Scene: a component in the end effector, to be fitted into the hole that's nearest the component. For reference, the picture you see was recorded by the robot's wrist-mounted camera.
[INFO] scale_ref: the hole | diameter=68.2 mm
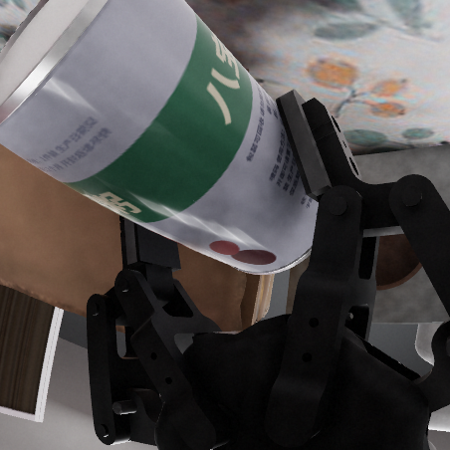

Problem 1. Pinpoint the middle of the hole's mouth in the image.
[379, 237]

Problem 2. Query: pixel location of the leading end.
[269, 203]

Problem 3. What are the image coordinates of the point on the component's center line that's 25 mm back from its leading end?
[237, 181]

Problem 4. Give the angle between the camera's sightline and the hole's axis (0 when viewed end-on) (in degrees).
15

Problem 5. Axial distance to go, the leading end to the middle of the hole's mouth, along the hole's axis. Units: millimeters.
Can't tell exactly from nearly end-on: roughly 112 to 140 mm. A side view would settle it.

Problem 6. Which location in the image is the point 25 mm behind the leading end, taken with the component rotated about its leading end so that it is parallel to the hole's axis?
[238, 188]

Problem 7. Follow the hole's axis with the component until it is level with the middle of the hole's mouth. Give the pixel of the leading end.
[349, 240]

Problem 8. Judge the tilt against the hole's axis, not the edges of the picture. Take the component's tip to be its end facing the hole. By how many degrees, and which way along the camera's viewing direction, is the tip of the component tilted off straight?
6° toward the camera

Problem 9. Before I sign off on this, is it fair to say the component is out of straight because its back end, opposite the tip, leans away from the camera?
Yes

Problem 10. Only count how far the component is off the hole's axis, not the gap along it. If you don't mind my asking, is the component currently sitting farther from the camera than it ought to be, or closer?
farther

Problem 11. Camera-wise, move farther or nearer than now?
Nearer

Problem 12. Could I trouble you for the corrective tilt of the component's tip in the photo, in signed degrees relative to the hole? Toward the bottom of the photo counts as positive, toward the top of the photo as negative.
-5°

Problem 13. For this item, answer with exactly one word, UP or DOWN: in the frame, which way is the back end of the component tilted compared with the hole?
UP
